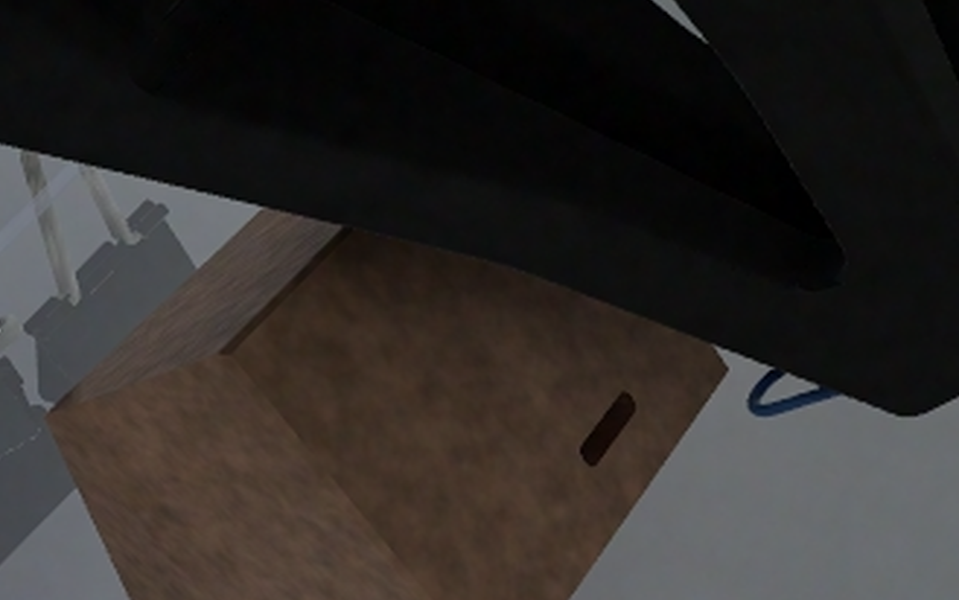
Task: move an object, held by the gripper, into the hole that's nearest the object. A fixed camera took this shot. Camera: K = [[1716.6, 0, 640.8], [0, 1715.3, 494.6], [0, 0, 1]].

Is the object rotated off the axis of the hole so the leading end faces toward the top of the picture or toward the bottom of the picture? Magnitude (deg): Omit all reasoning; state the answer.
4 degrees down
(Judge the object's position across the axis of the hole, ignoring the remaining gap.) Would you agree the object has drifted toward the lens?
No
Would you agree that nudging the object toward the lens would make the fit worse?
No
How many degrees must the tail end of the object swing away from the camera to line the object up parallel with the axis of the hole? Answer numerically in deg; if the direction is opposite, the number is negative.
-4
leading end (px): (751, 395)
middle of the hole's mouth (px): (608, 428)
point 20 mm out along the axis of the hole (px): (777, 389)
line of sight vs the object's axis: 54 degrees
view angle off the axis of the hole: 45 degrees
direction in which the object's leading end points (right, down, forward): [-0.73, 0.21, 0.65]
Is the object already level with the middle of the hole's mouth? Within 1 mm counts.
no
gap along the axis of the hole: 16.6 mm
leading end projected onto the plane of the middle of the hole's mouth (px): (613, 427)
